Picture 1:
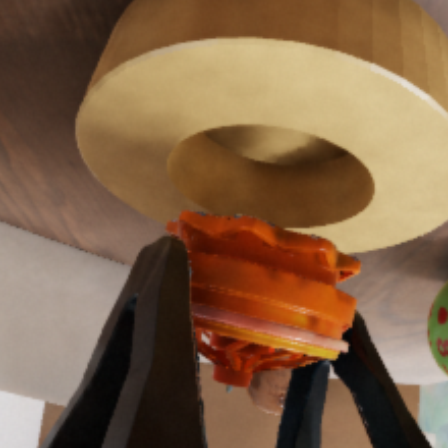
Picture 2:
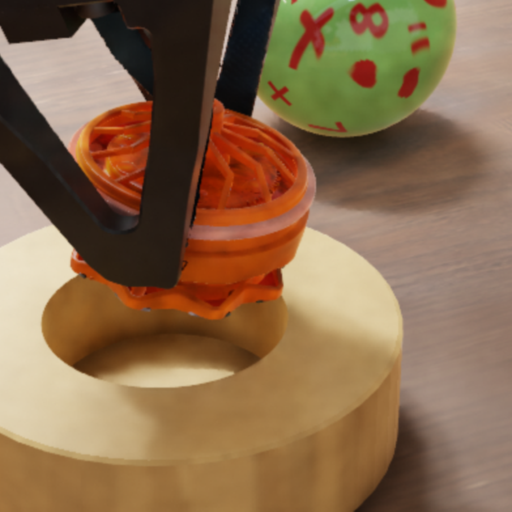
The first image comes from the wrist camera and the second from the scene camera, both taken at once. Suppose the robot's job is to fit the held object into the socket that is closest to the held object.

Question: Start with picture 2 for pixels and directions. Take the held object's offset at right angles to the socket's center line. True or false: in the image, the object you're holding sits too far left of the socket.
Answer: False

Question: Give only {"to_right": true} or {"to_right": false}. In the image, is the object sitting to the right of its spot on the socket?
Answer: {"to_right": true}

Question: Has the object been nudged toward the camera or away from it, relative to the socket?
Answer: Away from it

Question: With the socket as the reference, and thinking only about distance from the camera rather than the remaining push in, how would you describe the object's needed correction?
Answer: Closer to the camera

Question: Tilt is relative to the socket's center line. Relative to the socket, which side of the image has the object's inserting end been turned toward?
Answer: Left

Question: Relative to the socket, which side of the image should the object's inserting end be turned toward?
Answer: Right

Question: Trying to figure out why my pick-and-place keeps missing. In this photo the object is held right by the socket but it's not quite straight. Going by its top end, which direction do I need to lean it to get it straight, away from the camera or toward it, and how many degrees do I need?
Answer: Away from the camera, 3°

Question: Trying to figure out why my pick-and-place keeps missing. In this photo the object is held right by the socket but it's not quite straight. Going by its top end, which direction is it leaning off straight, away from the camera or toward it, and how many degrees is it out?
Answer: Toward the camera, 3°

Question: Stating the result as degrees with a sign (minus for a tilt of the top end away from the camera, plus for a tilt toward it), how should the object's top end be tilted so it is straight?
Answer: -3°
